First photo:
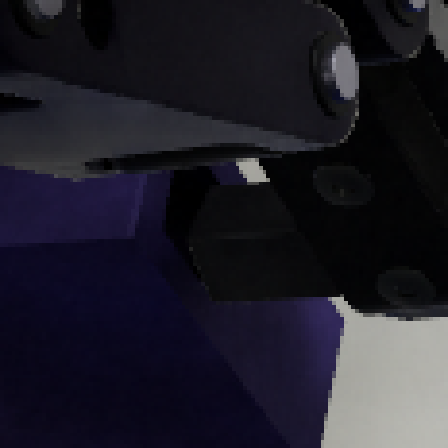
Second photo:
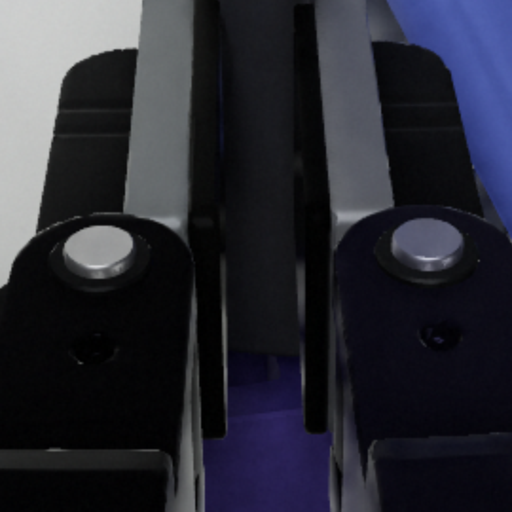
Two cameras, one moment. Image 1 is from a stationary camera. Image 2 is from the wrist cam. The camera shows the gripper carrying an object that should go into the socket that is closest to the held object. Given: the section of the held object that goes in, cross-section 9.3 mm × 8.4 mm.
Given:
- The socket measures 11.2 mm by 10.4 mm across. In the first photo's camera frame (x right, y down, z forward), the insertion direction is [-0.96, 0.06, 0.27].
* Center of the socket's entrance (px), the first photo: [192, 207]
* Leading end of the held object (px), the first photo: [209, 244]
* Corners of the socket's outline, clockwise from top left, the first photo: [182, 128], [223, 186], [202, 285], [161, 228]
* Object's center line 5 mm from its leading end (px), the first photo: [257, 240]
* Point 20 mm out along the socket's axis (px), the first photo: [386, 193]
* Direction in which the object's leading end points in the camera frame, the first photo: [-0.96, 0.08, 0.28]
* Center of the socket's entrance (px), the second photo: [220, 357]
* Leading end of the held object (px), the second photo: [269, 332]
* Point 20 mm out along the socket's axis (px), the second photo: [214, 189]
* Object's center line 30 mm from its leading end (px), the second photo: [262, 69]
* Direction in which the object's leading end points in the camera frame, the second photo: [0.02, 0.87, 0.50]
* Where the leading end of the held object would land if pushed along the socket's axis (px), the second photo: [269, 356]
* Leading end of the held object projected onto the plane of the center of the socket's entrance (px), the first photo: [179, 246]

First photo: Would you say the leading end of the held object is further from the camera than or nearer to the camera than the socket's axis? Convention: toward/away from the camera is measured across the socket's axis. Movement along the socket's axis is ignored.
Nearer

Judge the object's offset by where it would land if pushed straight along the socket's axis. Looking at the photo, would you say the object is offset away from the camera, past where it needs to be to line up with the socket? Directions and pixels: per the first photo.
No

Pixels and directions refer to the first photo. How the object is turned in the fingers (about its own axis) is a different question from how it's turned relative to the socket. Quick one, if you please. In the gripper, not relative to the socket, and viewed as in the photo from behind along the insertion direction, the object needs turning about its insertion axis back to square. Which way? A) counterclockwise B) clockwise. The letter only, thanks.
A

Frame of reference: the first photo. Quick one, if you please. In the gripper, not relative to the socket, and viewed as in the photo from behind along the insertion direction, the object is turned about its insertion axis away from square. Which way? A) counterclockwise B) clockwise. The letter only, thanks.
B

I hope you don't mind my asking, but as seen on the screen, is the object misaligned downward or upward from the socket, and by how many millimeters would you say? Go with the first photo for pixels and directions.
Downward, 3.7 mm

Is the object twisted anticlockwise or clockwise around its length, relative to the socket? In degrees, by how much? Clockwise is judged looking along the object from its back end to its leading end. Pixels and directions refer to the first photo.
Clockwise, 20°

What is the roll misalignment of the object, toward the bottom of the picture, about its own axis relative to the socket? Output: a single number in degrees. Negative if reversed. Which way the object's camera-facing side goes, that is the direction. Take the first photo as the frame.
-20

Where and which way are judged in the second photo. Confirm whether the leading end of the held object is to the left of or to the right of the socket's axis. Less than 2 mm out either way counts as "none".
Right

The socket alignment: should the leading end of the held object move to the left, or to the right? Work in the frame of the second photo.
Left
